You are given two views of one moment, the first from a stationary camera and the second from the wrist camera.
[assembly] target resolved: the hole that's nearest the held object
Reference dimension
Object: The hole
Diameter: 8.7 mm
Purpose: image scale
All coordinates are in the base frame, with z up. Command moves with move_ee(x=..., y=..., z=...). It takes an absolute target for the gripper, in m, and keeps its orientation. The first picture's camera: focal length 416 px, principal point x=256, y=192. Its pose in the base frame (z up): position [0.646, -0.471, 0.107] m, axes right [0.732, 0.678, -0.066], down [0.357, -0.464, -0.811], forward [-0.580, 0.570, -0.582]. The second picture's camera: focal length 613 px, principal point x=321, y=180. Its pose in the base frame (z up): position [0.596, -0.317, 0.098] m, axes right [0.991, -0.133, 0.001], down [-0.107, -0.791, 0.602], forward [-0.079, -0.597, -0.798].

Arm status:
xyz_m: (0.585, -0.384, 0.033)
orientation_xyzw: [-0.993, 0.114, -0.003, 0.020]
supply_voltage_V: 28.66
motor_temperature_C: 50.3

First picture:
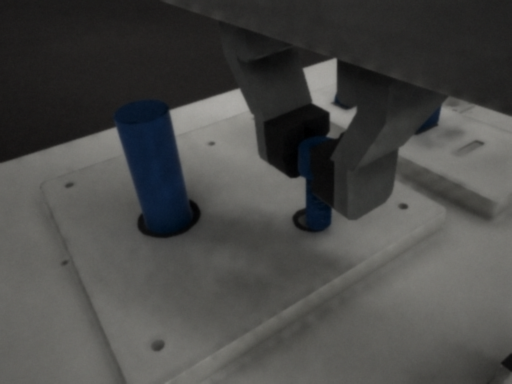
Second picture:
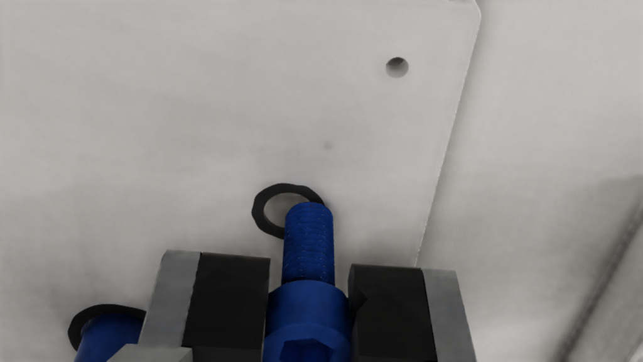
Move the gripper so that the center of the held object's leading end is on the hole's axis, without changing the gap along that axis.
move_ee(x=0.582, y=-0.383, z=0.033)
